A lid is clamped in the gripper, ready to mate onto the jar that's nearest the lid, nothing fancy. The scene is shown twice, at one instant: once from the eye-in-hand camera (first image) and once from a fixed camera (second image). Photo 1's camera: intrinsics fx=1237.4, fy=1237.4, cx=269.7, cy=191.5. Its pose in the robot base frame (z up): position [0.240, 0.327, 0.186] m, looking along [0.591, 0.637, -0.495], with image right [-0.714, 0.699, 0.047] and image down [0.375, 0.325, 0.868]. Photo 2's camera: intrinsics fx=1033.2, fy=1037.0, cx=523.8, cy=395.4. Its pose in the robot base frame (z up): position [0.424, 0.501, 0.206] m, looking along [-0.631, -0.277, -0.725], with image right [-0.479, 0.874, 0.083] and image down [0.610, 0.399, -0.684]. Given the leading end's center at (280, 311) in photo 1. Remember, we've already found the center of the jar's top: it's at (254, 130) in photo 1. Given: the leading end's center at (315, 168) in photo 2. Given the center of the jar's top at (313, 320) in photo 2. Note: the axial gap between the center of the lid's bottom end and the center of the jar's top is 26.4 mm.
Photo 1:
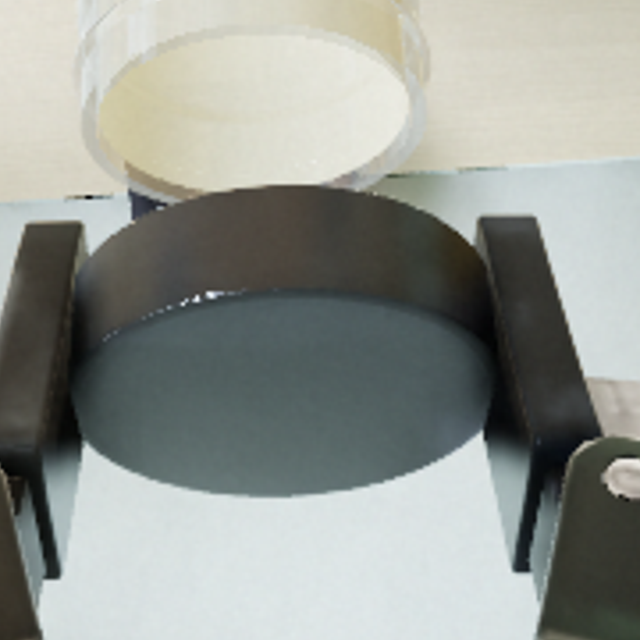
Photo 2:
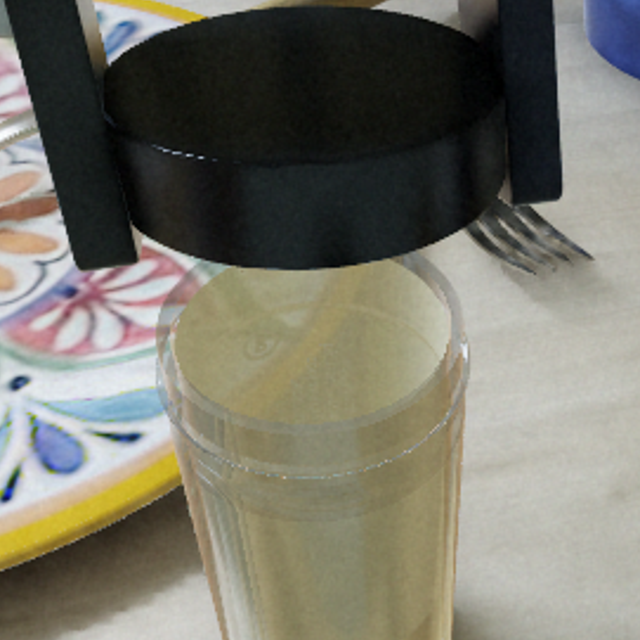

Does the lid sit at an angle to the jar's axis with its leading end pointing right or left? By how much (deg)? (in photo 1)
Right, 0.6°
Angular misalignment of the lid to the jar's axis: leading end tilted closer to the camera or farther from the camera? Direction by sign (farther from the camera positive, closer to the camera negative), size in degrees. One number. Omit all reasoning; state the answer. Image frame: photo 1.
7.9
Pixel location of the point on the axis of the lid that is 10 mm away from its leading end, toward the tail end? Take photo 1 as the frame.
(283, 385)
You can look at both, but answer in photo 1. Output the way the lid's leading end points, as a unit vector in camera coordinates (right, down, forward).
[-0.03, -0.79, 0.61]
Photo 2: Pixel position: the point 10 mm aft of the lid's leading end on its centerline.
(307, 96)
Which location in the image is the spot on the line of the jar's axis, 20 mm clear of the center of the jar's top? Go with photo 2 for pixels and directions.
(303, 211)
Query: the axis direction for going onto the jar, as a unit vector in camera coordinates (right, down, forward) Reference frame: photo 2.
[-0.08, 0.68, 0.72]
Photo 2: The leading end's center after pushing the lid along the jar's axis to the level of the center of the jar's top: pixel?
(326, 316)
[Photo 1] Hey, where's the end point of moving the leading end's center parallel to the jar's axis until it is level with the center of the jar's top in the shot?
(270, 127)
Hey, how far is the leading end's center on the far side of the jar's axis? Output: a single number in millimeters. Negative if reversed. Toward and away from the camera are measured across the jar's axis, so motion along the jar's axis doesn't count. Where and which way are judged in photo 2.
0.8
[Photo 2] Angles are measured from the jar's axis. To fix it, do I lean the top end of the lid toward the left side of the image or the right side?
Right side
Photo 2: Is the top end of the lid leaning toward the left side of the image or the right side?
Left side
